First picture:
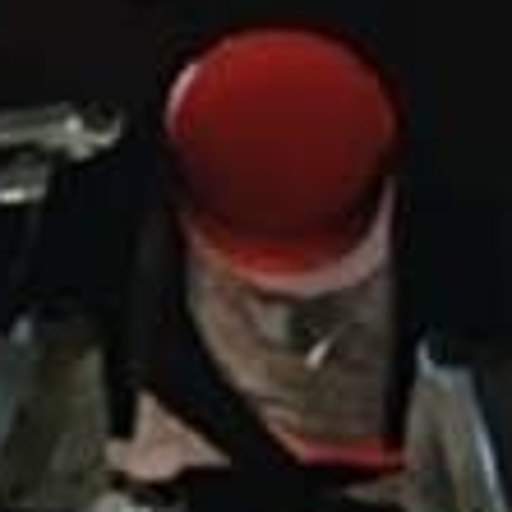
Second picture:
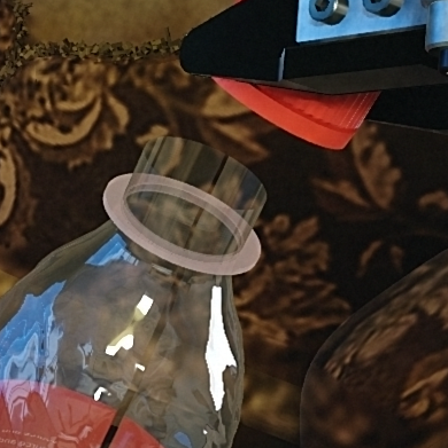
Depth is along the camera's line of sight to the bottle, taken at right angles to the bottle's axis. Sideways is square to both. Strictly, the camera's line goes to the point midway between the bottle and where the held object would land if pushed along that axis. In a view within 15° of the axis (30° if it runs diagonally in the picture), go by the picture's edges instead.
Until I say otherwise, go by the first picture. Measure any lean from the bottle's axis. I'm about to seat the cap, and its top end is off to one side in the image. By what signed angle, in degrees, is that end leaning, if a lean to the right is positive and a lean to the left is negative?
9°

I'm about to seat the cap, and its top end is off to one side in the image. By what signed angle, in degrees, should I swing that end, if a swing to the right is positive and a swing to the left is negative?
-9°

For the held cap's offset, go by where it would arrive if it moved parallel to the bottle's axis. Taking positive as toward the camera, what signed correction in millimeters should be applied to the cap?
-6.8 mm

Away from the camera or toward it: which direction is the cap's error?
Toward the camera.

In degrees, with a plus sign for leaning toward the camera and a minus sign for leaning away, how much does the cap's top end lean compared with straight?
+5°

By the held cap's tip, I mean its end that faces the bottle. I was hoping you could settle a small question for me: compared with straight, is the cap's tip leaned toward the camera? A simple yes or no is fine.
No

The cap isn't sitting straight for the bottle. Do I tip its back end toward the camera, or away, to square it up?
Away
